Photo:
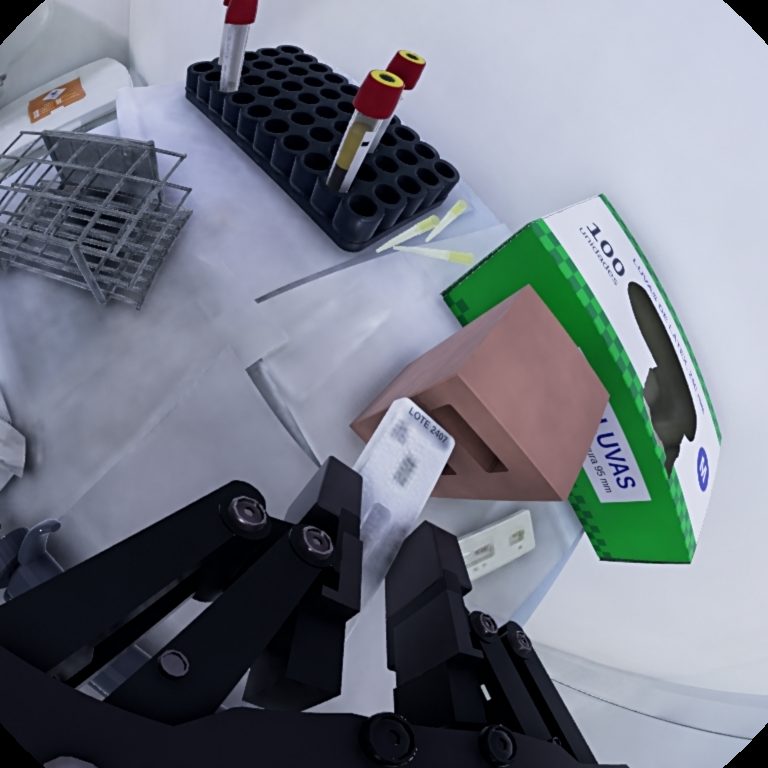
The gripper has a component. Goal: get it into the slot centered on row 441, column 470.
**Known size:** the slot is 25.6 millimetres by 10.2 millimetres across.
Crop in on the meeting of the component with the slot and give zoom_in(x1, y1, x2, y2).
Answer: zoom_in(260, 290, 570, 600)
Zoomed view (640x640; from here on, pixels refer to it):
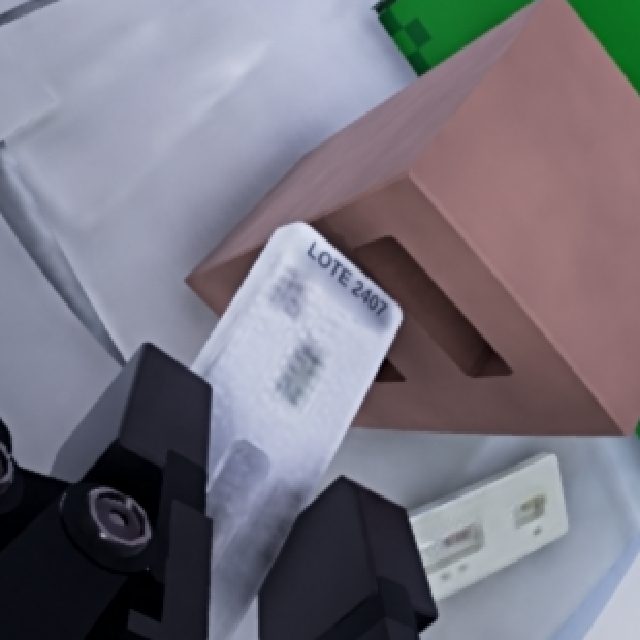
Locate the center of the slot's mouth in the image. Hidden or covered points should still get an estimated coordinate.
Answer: [433, 312]
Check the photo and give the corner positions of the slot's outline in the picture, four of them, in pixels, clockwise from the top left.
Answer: [350, 249], [391, 233], [516, 374], [468, 378]
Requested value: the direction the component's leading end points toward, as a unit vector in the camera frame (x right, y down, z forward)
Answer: [0.48, -0.74, 0.46]
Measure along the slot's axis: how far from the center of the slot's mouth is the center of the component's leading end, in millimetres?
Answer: 3.5 mm
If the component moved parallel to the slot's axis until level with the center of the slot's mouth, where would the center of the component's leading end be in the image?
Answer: [360, 249]
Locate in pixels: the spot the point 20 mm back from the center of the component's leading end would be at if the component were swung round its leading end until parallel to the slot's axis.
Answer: [245, 384]
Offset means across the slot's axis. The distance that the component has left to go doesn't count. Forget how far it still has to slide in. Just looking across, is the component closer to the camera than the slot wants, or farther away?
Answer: closer
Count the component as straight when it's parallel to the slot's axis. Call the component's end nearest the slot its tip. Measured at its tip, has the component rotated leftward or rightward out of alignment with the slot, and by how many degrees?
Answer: Leftward, 10°
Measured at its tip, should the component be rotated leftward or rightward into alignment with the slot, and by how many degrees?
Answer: Rightward, 10°
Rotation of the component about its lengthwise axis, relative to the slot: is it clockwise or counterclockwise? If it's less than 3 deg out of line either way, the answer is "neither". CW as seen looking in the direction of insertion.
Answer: clockwise
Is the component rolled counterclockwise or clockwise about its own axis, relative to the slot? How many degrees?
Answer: clockwise, 7 deg
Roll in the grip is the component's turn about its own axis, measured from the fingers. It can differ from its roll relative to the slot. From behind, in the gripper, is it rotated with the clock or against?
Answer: with
